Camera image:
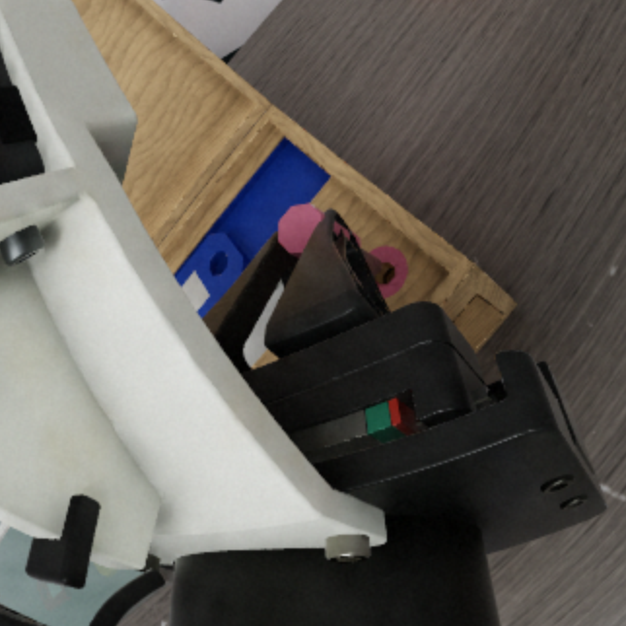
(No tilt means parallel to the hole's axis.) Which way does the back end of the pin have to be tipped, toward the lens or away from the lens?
Away from the lens
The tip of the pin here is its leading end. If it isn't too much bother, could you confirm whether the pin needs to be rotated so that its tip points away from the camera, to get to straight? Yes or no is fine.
No
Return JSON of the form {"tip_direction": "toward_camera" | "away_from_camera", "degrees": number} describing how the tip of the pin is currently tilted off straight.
{"tip_direction": "away_from_camera", "degrees": 6}
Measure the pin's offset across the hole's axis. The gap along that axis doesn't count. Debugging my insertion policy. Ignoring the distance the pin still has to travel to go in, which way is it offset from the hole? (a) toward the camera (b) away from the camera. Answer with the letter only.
b
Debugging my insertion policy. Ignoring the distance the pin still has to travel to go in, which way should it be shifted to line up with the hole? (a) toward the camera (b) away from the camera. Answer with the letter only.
a
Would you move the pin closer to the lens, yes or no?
Yes
